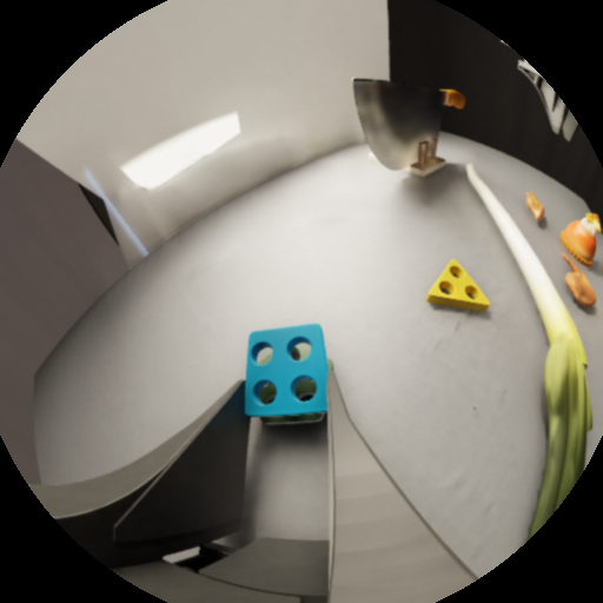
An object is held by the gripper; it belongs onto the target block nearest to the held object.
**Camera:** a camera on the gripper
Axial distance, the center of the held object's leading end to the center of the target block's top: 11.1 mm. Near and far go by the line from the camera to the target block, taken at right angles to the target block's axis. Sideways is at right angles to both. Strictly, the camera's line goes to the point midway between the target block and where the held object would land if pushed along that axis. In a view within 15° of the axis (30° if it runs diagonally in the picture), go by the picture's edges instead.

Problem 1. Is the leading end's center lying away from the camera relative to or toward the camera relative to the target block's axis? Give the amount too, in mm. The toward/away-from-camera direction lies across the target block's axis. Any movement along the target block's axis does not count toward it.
Away, 1 mm
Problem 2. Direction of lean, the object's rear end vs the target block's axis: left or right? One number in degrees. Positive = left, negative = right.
7
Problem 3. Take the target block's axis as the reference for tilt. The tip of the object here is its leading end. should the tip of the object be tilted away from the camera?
no
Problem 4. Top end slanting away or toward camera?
toward
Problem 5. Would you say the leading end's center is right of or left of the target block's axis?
Right
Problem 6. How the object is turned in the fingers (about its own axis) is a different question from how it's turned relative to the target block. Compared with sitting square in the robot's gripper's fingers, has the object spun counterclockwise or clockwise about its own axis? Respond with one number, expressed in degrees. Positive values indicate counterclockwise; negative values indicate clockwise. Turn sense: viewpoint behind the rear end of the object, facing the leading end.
0
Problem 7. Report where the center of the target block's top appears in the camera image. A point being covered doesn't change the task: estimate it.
(289, 382)
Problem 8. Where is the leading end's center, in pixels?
(288, 372)
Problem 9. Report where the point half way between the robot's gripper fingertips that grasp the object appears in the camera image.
(284, 380)
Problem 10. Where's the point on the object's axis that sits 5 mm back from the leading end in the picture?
(285, 370)
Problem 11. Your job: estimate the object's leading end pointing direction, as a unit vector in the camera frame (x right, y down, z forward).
[0.21, 0.48, 0.85]
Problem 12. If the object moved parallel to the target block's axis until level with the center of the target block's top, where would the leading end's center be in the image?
(292, 379)
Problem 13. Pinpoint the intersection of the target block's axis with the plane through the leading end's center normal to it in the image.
(285, 375)
